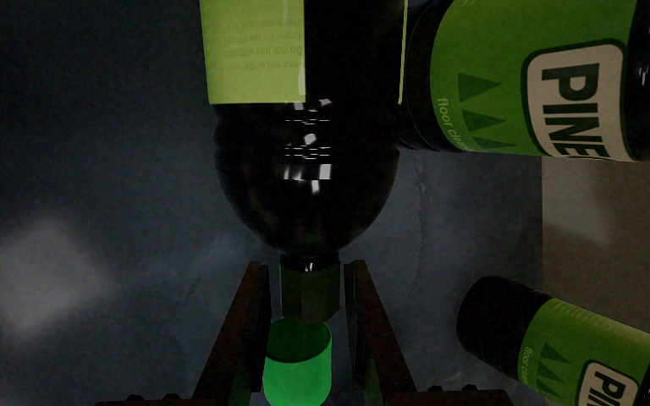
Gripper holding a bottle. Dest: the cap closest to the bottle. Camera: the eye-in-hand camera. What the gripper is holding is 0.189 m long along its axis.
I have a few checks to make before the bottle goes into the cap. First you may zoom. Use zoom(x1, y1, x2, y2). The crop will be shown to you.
zoom(150, 76, 480, 406)
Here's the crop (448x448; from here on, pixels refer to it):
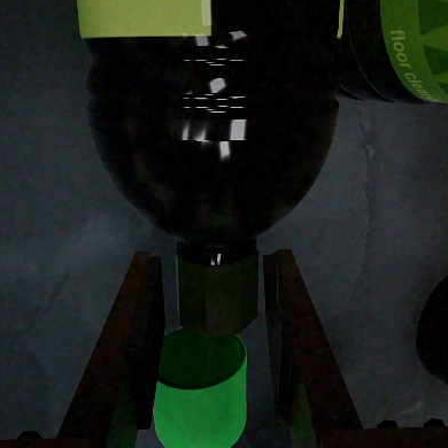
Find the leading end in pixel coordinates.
[216, 312]
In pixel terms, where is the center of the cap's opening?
[196, 354]
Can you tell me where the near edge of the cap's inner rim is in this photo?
[197, 385]
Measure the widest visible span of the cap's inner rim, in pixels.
89
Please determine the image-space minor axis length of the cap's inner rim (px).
56
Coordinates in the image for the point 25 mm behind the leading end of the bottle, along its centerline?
[215, 236]
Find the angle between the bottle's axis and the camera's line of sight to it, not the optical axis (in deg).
58
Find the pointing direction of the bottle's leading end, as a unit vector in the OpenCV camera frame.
[0.00, 0.97, 0.26]
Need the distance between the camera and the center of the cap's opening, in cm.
14.9 cm
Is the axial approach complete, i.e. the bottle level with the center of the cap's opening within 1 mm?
no
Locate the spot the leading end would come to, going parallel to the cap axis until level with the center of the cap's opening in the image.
[218, 343]
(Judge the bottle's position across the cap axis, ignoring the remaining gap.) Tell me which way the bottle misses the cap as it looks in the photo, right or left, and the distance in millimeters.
Right, 6.8 millimeters
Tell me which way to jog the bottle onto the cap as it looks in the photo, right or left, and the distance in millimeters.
Left, 6.8 millimeters
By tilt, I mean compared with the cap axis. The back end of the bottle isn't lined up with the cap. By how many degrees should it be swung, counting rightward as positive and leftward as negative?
-2°
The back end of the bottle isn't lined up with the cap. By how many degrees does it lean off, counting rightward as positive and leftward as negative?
+2°
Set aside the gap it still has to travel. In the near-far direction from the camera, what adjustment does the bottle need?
Move it nearer the camera.
